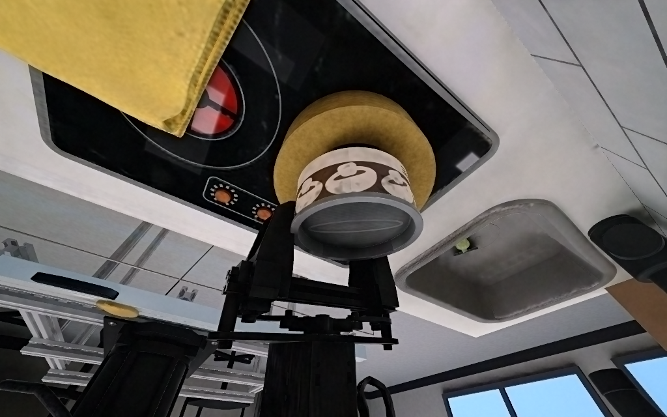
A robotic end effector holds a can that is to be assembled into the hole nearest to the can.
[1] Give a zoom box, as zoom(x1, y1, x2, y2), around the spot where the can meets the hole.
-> zoom(210, 20, 460, 270)
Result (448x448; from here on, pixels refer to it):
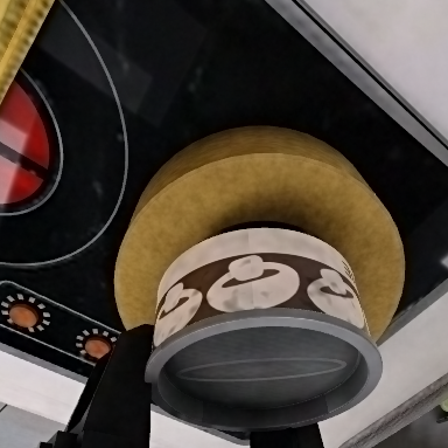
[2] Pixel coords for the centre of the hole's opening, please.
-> (257, 304)
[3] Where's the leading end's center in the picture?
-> (254, 304)
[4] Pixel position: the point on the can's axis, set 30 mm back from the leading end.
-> (261, 385)
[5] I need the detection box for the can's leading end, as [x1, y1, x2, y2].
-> [157, 227, 354, 355]
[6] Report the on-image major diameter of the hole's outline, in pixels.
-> 178 px
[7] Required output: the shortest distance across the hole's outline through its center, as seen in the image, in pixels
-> 144 px
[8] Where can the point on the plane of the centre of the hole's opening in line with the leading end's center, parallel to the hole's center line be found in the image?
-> (252, 281)
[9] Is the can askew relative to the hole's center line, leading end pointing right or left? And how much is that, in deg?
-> Right, 1.2°
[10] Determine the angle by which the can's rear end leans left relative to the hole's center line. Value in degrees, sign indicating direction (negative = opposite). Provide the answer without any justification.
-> 1.2
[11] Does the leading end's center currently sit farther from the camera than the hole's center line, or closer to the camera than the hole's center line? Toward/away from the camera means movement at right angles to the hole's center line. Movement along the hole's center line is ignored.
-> Closer
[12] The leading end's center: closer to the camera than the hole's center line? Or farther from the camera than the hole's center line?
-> Closer
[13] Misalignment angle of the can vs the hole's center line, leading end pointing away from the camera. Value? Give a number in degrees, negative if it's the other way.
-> -14.1
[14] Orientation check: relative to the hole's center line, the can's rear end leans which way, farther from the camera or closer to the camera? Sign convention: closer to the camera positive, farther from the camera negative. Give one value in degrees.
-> -14.1
